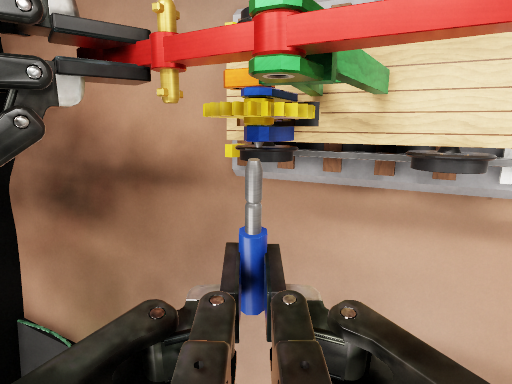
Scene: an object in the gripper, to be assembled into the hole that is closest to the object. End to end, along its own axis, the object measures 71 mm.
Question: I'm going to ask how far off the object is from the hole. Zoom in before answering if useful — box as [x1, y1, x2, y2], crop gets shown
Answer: [140, 40, 390, 290]
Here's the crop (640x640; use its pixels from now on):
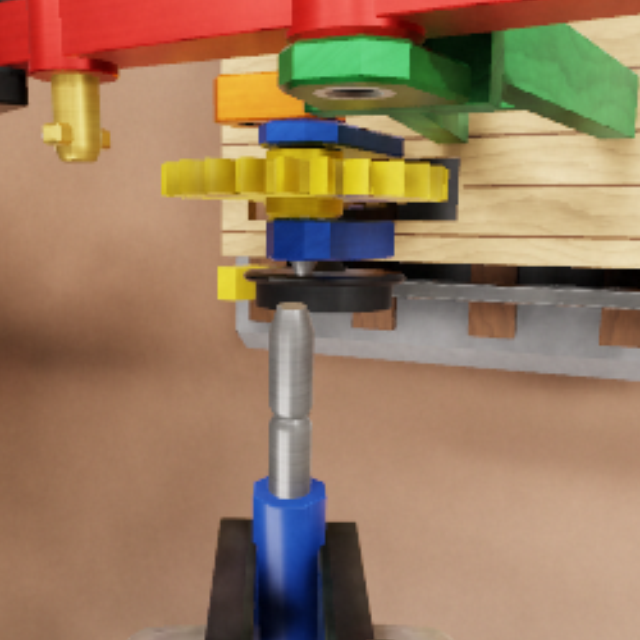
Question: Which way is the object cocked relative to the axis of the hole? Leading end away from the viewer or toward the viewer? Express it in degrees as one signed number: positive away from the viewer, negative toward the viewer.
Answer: -11
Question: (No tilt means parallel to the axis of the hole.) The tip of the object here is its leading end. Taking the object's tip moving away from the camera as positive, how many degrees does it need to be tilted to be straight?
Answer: 11°
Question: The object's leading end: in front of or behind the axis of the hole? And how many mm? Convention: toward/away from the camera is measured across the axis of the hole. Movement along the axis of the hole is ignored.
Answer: Hard to tell from this view: probably between 8.0 mm in front and 3.0 mm behind. A closer look or another angle would help.
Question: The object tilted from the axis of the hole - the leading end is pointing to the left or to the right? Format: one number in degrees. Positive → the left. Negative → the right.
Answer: -1
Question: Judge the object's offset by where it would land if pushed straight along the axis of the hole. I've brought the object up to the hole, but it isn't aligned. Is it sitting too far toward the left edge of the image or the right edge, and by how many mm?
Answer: The left edge, 8.8 mm
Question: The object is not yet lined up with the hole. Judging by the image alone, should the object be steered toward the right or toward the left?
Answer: Toward the right
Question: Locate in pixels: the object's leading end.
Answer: (292, 306)
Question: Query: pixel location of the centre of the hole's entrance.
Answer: (354, 92)
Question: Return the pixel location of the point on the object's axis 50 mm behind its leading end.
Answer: (288, 583)
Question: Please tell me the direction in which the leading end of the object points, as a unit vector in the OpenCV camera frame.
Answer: [0.02, -0.93, -0.37]
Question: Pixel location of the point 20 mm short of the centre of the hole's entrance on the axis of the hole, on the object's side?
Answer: (351, 232)
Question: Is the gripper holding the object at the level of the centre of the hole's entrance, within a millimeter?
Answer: no
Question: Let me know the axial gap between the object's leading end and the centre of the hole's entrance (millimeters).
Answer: 31.1 mm
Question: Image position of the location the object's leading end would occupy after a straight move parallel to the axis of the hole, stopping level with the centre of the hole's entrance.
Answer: (293, 92)
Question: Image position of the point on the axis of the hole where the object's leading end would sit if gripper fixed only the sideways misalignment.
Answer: (349, 306)
